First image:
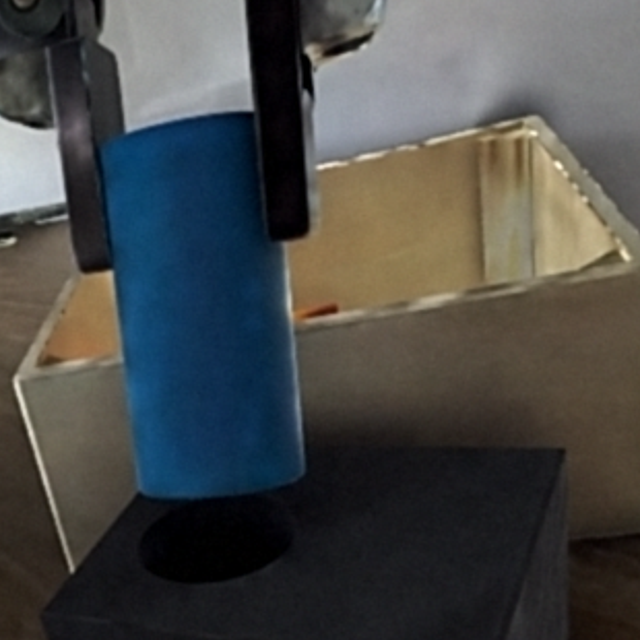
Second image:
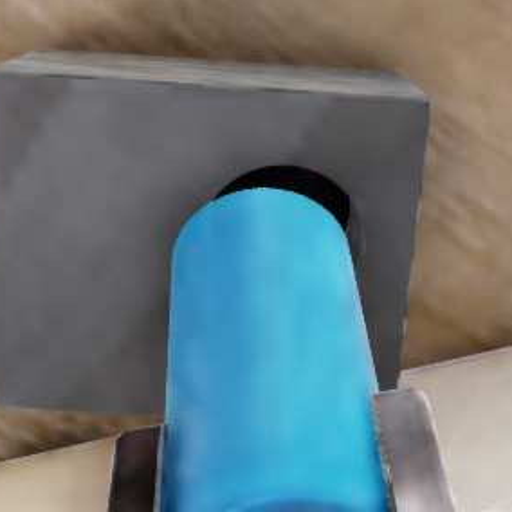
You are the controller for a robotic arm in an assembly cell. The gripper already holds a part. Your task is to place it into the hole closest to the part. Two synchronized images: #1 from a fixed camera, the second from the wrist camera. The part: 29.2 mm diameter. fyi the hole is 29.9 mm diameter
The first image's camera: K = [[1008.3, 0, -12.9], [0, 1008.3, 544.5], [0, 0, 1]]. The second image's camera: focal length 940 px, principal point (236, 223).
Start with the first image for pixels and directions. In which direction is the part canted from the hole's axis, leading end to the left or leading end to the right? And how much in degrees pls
left, 6 deg

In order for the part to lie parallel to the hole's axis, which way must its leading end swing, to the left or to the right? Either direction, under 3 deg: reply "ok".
right
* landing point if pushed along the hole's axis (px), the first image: (233, 541)
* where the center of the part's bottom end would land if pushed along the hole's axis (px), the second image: (260, 238)
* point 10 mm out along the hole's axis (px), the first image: (205, 491)
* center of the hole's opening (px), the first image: (215, 536)

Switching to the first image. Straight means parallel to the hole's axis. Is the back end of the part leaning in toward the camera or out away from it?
away

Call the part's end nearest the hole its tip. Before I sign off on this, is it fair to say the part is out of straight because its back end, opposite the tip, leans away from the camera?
Yes
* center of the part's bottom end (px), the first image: (220, 482)
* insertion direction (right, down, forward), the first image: [0.29, 0.82, 0.49]

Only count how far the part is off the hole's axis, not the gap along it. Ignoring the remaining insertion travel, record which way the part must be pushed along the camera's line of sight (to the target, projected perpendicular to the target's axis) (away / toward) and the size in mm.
Away, 3.0 mm
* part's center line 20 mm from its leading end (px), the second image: (267, 342)
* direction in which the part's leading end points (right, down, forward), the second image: [-0.03, -0.58, 0.81]
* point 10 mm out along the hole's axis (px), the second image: (283, 263)
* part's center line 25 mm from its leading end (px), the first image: (206, 342)
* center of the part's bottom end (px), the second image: (260, 260)
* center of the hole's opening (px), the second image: (281, 246)

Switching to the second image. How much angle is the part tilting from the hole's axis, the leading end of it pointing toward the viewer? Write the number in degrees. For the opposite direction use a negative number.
20
